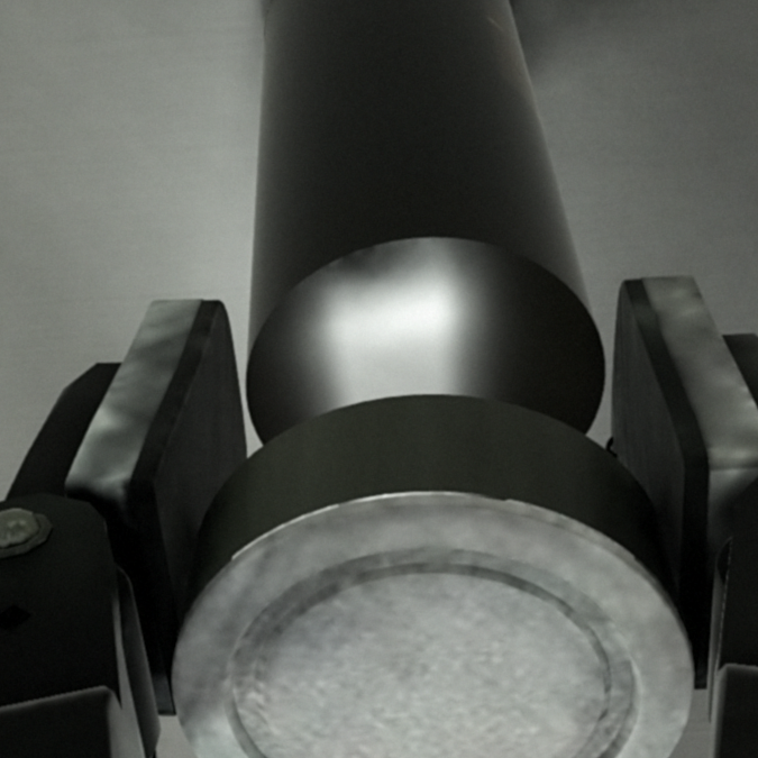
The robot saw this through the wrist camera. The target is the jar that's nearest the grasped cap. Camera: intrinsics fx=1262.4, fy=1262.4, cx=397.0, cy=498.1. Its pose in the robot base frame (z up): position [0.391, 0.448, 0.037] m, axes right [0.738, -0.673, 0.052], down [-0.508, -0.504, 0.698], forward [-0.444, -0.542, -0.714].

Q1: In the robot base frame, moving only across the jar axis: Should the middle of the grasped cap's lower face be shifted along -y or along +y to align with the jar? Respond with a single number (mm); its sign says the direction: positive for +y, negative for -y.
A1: -8.5
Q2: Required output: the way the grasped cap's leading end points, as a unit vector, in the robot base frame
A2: [-0.01, -0.11, -0.99]
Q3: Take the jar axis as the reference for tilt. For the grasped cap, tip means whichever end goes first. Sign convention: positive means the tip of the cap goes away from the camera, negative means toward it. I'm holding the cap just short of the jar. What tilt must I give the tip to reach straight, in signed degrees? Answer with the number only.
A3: -5
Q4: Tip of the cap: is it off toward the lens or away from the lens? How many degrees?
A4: Away from the lens, 5°
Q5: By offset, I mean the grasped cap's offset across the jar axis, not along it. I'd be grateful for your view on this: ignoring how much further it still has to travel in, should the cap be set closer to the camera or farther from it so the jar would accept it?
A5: farther
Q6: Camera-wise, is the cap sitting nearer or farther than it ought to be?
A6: nearer
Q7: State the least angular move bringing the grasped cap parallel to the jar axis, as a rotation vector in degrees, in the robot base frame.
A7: [6, -1, 0]
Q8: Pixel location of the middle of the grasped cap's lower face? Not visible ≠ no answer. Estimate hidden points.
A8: (430, 590)
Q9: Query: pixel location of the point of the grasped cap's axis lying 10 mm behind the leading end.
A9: (431, 677)
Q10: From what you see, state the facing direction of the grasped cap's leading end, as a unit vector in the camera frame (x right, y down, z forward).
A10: [0.01, -0.63, 0.77]
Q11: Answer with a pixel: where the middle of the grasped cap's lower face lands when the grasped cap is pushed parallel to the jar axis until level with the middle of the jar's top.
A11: (405, 325)
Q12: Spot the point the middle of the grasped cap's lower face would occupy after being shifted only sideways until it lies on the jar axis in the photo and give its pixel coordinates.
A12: (454, 658)
